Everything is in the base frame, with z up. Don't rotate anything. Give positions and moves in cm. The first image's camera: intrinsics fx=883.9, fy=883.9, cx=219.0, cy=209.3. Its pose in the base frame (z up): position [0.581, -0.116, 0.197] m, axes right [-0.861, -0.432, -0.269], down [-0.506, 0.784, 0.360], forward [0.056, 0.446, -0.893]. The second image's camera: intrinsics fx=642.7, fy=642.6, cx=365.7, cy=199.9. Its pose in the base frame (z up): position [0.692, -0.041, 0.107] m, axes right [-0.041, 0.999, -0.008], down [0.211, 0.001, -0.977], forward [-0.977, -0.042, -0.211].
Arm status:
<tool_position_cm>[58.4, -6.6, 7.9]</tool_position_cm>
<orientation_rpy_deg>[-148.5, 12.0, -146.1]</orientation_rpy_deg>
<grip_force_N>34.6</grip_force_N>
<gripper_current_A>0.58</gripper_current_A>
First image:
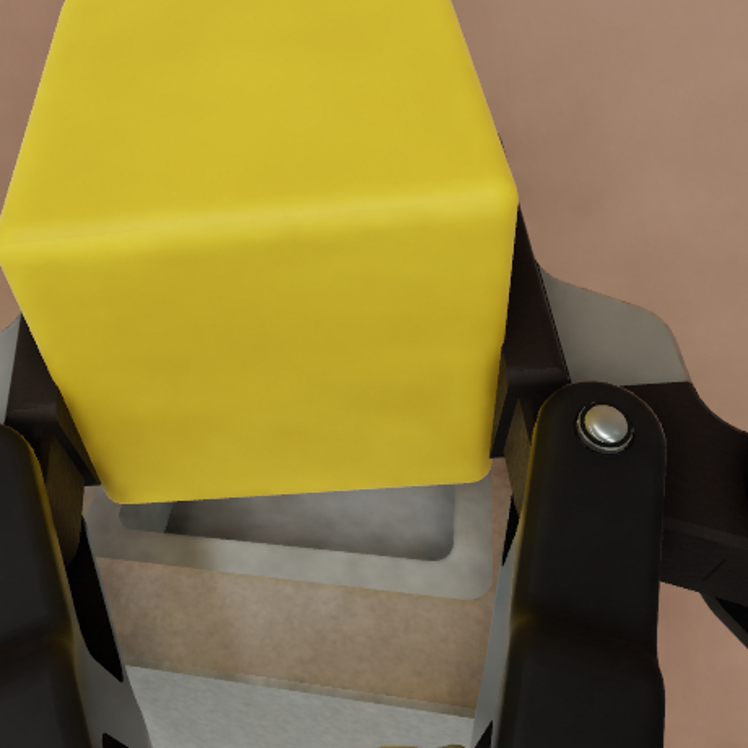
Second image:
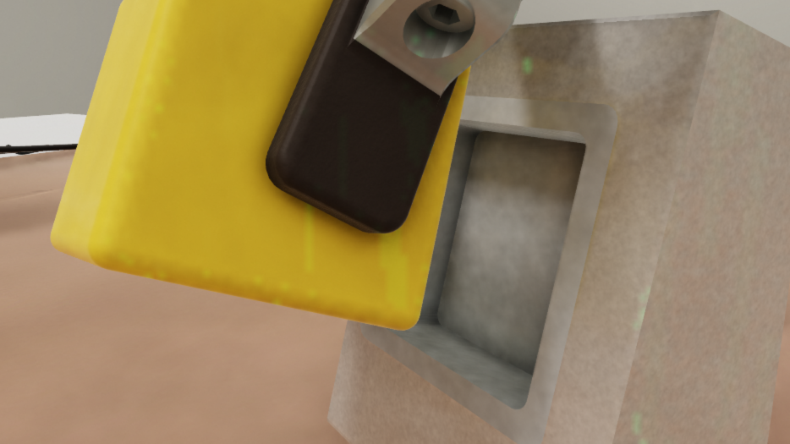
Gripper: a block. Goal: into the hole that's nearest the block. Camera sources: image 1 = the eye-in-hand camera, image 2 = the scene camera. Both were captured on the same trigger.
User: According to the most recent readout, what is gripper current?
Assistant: 0.58 A
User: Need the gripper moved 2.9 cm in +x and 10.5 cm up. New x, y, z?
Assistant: [61.3, -6.6, 18.4]
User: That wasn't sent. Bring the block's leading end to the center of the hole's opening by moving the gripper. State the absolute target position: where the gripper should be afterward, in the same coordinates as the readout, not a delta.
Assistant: [57.4, -4.7, 6.5]
